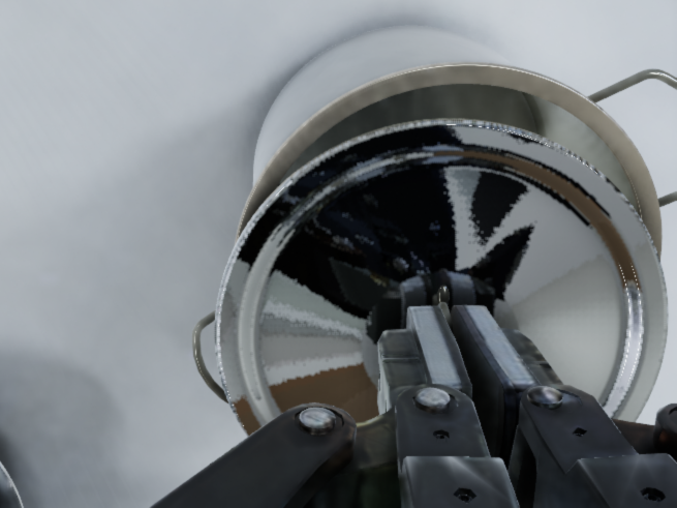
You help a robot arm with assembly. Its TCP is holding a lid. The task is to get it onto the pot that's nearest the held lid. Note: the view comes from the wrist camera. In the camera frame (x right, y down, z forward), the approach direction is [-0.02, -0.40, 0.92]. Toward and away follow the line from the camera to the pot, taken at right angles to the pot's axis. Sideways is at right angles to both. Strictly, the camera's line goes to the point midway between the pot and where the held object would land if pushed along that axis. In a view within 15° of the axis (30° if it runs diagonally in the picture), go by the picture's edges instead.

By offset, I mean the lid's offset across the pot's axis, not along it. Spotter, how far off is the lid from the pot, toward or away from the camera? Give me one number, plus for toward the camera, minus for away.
-10 mm

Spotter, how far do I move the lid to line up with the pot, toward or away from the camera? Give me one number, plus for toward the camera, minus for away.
+10 mm

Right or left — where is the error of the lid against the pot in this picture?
Left

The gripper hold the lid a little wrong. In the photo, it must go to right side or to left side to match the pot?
Right side

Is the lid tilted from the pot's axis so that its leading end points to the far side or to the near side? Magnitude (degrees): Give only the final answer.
6.8 deg to the far side

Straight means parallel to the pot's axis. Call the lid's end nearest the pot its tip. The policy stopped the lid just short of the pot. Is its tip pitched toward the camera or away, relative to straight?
Its tip is pitched away from the camera.
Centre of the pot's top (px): [446, 274]
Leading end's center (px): [437, 336]
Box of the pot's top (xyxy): [232, 62, 663, 444]
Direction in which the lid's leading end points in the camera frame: [0.03, -0.30, 0.95]
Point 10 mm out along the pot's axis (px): [456, 296]
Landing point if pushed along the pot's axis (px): [430, 319]
